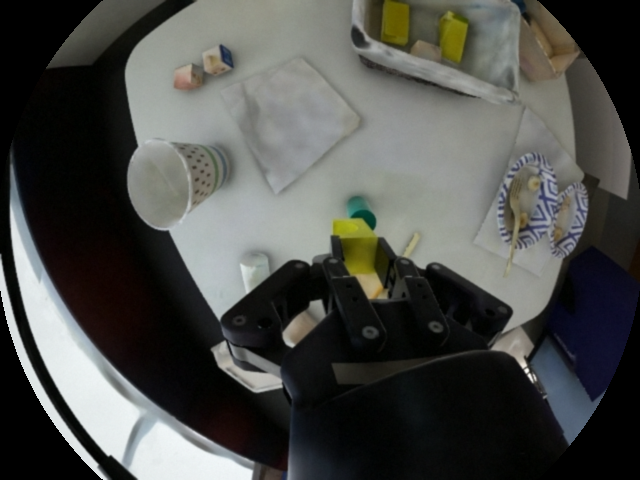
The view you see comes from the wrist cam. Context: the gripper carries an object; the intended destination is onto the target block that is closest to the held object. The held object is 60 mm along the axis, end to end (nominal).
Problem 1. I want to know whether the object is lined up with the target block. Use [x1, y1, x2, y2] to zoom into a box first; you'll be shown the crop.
[300, 170, 410, 280]
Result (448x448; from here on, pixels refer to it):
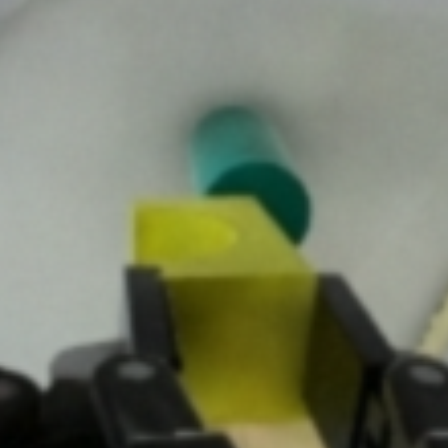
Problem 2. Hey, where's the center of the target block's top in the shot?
(256, 216)
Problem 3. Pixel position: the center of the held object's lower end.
(192, 256)
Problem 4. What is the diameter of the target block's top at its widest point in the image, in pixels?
113 px
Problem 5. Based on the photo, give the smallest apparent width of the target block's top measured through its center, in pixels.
105 px
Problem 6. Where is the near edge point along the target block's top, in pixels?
(243, 163)
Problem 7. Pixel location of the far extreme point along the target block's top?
(267, 267)
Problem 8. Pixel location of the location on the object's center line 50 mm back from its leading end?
(225, 332)
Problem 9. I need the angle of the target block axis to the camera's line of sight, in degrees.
21.6°
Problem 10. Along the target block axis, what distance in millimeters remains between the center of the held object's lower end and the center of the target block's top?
Can't tell exactly from this far: about 7 to 31 mm. A closer look would help.
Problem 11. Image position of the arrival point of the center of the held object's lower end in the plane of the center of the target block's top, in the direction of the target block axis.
(190, 239)
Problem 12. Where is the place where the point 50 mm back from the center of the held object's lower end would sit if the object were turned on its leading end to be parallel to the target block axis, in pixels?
(207, 358)
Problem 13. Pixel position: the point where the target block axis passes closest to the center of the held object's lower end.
(261, 232)
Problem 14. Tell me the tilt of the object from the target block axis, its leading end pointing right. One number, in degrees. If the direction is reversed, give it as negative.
-5.1
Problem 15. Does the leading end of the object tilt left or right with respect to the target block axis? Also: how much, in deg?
left, 5.1°
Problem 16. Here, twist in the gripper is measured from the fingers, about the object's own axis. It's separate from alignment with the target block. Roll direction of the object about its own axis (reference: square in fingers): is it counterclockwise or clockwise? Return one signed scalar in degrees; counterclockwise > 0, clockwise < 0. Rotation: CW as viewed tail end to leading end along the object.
4.2
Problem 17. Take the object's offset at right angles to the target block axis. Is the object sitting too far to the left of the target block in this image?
Yes
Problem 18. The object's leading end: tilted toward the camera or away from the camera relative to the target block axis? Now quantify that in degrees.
away, 5.0°
